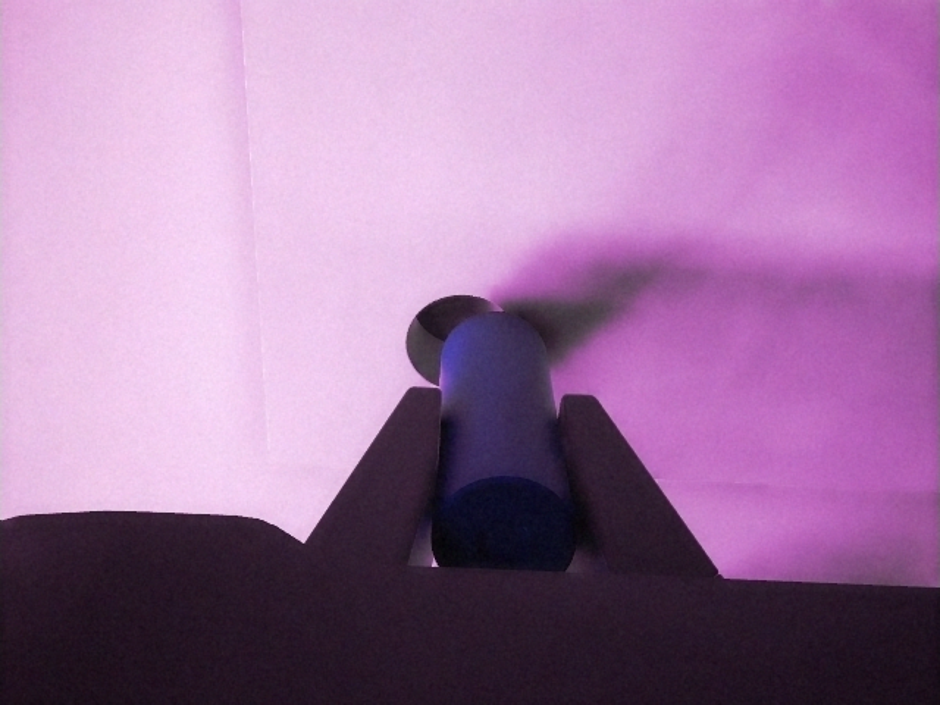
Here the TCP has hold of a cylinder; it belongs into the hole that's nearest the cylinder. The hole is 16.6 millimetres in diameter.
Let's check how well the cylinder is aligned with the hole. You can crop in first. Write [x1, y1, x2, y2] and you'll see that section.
[150, 145, 710, 705]
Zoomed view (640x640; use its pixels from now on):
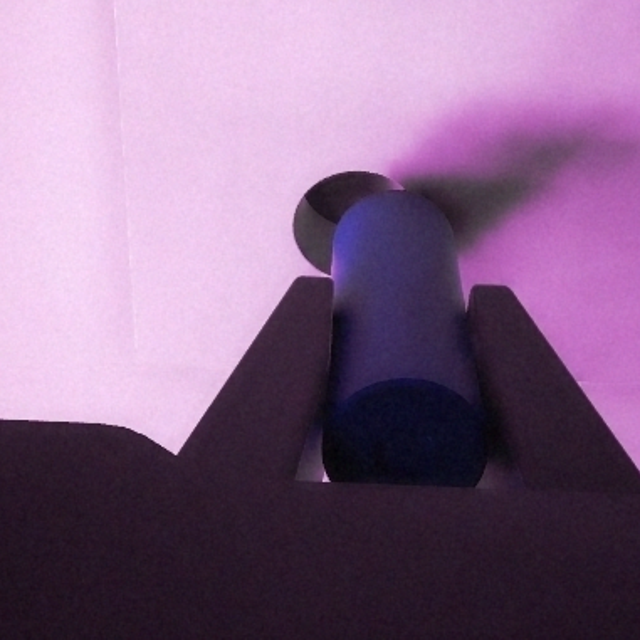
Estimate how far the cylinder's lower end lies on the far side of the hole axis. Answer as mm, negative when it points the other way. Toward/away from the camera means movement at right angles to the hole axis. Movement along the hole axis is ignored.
-0.2
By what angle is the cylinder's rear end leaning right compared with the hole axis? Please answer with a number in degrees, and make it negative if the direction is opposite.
+1
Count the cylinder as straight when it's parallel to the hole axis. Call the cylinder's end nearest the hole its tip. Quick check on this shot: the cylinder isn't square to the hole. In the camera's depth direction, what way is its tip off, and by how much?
Away from the camera, 9°
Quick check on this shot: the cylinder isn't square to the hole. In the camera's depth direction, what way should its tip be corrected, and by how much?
Toward the camera, 9°
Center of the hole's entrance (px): x=357, y=228
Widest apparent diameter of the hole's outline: 127 px
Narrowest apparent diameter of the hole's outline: 108 px
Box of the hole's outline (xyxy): [294, 172, 421, 280]
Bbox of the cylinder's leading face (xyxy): [333, 188, 454, 299]
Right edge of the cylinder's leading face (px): x=454, y=245
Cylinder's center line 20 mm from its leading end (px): x=397, y=314
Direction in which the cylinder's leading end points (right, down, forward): [0.00, -0.39, 0.92]
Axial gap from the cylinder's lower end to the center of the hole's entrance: 4.5 mm
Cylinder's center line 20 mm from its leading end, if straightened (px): x=395, y=337
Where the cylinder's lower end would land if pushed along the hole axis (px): x=393, y=226
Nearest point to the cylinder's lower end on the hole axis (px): x=357, y=246
